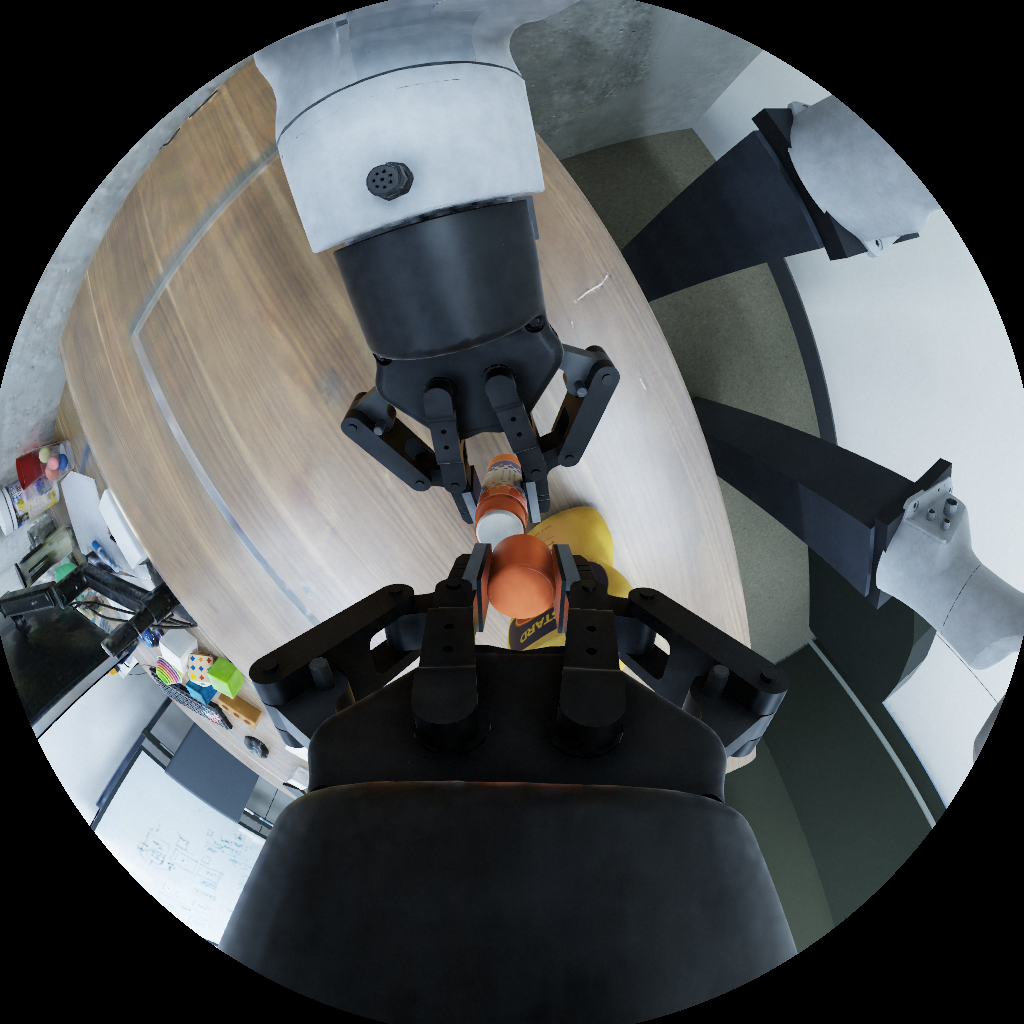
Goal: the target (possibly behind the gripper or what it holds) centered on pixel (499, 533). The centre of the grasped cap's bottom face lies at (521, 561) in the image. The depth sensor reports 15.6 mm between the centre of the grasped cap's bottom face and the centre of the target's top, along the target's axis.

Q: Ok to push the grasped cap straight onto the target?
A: Not yet. Move the grasped cap 11.0 mm to the left and 5.0 mm toward the viewer. Then guide it straight on.
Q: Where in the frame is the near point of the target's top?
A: (500, 511)
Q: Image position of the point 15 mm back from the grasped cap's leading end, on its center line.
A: (521, 580)
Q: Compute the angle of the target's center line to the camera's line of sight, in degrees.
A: 28
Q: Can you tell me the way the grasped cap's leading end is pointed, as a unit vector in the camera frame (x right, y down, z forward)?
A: [0.03, -0.41, 0.91]
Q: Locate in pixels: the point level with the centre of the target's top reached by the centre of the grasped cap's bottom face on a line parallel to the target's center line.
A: (521, 544)
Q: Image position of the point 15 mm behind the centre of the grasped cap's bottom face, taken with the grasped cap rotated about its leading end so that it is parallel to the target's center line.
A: (521, 580)
